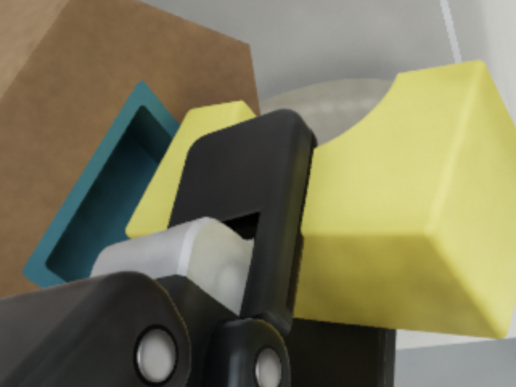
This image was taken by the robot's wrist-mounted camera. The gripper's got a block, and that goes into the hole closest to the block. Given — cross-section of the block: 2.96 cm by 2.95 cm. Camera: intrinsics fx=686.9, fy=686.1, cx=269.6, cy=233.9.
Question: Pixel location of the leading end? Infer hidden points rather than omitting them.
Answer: [203, 212]
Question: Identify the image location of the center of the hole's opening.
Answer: [148, 229]
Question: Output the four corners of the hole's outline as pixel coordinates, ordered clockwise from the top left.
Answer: [142, 102], [227, 202], [153, 342], [42, 265]
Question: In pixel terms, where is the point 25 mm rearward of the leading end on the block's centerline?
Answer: [302, 209]
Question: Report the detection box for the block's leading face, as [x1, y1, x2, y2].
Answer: [120, 107, 269, 312]
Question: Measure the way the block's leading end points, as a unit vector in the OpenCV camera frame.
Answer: [-0.76, 0.00, 0.65]
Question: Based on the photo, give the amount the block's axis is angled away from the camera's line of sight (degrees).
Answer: 44
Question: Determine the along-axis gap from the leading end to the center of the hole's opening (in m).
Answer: 0.007
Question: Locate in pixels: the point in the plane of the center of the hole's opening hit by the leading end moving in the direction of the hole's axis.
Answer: [178, 206]
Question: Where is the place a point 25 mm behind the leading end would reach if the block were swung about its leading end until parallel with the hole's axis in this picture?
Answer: [309, 236]
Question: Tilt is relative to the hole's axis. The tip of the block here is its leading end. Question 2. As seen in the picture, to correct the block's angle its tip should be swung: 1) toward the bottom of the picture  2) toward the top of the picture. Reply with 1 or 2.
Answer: 2
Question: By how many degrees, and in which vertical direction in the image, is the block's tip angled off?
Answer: 10° down
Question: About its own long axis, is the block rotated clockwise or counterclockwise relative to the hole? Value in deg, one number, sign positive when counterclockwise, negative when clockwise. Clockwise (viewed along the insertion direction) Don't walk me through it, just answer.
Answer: -3
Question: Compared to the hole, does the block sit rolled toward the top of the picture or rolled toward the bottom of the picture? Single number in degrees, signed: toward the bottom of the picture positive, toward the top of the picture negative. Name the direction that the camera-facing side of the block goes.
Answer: -3
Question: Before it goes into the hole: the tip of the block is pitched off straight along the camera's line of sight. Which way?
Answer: Away from the lens
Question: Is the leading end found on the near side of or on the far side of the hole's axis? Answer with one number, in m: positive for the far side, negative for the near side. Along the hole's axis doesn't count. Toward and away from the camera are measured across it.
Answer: 0.007
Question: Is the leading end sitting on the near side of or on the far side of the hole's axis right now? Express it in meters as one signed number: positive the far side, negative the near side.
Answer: 0.007
